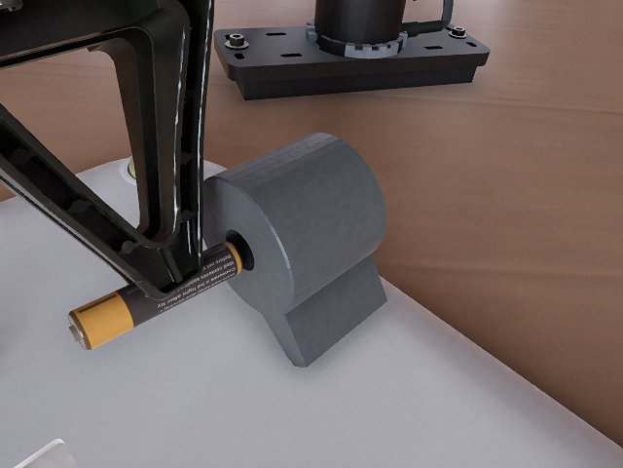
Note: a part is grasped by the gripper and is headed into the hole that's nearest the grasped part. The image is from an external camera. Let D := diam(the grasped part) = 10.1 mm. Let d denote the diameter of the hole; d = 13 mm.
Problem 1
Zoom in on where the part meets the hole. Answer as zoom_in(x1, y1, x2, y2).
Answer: zoom_in(90, 150, 300, 360)
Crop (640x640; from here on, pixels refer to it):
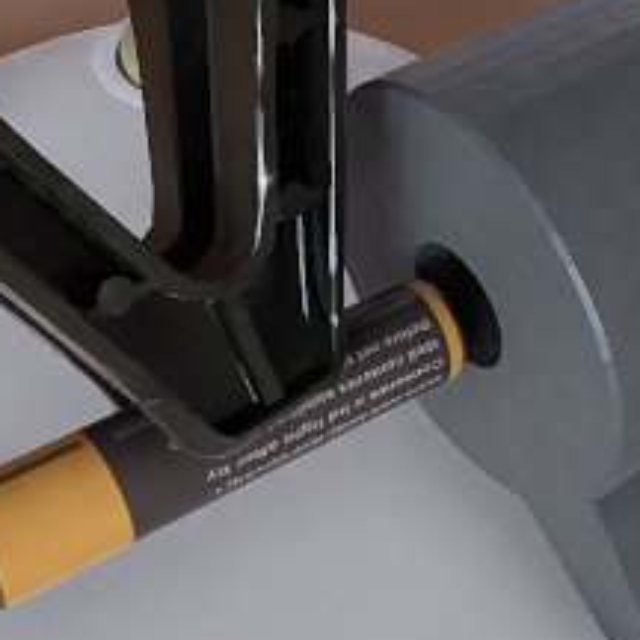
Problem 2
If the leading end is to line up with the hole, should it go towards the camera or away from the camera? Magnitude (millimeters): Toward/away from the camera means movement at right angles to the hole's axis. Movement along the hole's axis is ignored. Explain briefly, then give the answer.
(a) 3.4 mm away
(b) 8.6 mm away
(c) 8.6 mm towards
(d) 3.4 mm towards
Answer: Leading end at (438, 325), hole at (457, 306)
Gap along the axis ≈ 1.1 mm
Pushed straight in, it lands at (447, 319)
Its miss has a component of 15.4 px away from the camera
Scale that way ≈ 4.48 px/mm
Offset = 15.4 / 4.48 = 3.4 mm
=> d
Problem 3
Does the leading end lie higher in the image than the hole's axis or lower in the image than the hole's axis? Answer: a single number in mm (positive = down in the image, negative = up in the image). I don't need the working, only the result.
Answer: +0.7
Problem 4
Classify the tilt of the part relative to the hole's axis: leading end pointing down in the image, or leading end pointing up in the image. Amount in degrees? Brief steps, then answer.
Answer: Leading end at (438, 325)
30 mm back along its center line: (134, 472)
If it were straight, that would be at (142, 493)
The difference has a component of 21.9 px up in the image
At about 12.3 px/mm, that's 21.9 / 12.3 = 1.8 mm
Its tail end leans asin(1.8 / 30) = 3° that way, so its leading end points down in the image
=> Down, 3 degrees
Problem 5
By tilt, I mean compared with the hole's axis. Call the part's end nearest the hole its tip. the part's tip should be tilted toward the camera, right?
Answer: yes
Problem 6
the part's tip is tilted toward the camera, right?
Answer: no
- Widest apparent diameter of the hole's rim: 142 px
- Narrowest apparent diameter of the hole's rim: 60 px
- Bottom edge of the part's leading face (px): (462, 373)
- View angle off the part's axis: 64 degrees
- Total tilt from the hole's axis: 4 degrees
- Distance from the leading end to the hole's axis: 3.5 mm
